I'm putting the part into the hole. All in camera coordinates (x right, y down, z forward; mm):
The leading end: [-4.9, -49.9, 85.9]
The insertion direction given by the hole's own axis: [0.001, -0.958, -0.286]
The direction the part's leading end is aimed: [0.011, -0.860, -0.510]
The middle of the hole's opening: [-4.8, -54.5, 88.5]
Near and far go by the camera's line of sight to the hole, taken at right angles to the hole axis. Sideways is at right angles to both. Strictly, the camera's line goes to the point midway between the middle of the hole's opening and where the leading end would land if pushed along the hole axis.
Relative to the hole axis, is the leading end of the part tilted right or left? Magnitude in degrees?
0°
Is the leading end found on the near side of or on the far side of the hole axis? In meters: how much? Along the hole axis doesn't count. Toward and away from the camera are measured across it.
Near side, 0.0038 m
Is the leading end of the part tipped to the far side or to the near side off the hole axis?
Near side
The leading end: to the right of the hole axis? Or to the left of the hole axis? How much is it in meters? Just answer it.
Left, 0.0004 m
